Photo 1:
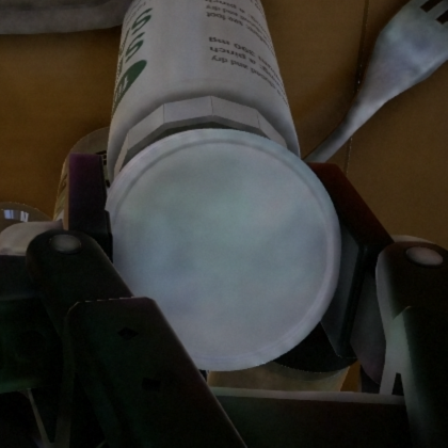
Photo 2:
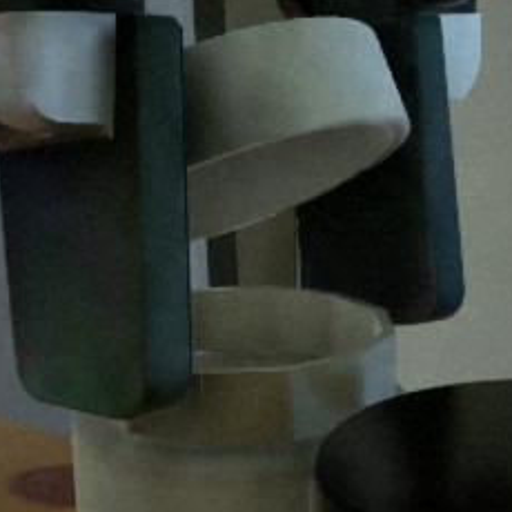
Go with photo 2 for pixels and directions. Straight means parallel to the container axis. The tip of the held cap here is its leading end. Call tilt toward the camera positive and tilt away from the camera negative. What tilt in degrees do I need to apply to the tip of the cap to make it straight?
-24°
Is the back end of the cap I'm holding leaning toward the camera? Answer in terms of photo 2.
No.
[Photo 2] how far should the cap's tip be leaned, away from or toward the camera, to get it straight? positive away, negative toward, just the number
+24°
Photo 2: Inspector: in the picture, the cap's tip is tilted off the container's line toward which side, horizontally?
Right
